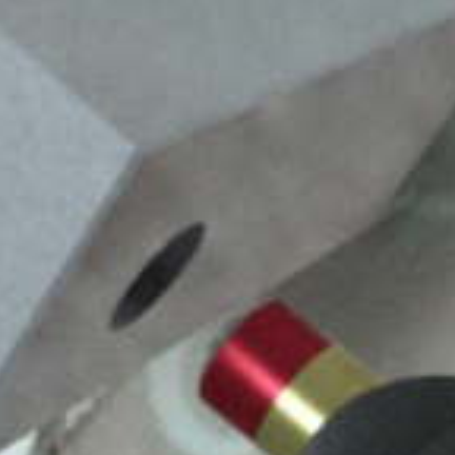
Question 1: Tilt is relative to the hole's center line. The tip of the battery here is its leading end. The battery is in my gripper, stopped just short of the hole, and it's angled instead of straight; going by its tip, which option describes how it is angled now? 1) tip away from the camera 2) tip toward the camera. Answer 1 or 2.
1

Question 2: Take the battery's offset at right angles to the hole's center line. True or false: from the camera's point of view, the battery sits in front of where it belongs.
True

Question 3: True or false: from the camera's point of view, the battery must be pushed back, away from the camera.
True

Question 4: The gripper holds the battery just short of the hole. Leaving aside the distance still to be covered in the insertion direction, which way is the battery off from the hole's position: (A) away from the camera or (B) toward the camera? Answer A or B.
B
